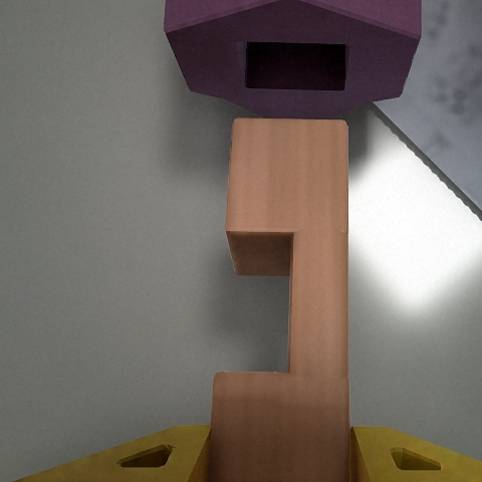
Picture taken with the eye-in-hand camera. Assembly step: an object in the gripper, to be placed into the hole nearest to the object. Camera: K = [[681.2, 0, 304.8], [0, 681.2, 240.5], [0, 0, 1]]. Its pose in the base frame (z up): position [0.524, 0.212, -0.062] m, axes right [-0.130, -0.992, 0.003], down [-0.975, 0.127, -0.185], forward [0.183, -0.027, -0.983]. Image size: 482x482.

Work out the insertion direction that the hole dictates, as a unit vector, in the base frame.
[0.99, -0.16, 0.00]
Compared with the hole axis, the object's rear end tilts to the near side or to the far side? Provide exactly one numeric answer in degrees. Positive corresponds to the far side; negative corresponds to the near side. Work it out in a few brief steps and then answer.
If it were straight, the object would be seen about 72° from end-on
It's seen about 58° from end-on
Its rear end leans 72 - 58 = 14° to the near side, so its leading end points to the far side
Answer: -14
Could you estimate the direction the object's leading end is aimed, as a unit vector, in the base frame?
[0.96, -0.15, -0.24]
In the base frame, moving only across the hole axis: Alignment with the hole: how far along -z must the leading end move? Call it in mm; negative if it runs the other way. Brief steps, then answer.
Move right ≈ -0.1 mm, along [-0.16, -0.99, -0.03]
Move to the far side ≈ 6.8 mm, along [0.00, 0.03, -1.00]
z: -0.1 × -0.03 + 6.8 × -1.0 = -6.8 mm
Answer: 6.8
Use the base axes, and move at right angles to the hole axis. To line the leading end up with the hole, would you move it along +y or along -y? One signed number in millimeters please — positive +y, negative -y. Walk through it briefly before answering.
Move right ≈ -0.1 mm, along [-0.16, -0.99, -0.03]
Move to the far side ≈ 6.8 mm, along [0.00, 0.03, -1.00]
y: -0.1 × -0.99 + 6.8 × 0.03 = 0.3 mm
Answer: 0.3
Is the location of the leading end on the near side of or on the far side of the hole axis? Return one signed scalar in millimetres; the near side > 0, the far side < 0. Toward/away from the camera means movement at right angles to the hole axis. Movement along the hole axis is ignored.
6.8
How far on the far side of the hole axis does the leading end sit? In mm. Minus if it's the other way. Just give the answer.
-6.8
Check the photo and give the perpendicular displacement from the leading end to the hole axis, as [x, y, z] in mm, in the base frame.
[0.0, 0.3, -6.8]
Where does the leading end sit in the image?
(291, 147)
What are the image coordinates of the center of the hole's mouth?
(293, 68)
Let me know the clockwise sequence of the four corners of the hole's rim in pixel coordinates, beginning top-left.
(234, 41), (350, 44), (344, 91), (245, 88)
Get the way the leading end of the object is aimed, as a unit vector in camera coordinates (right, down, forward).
[0.02, -0.91, 0.41]
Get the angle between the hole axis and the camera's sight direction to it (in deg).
65
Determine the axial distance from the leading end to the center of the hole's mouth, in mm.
17.9
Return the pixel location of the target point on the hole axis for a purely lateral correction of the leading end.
(290, 159)
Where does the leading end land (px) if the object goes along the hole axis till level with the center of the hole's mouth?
(294, 51)
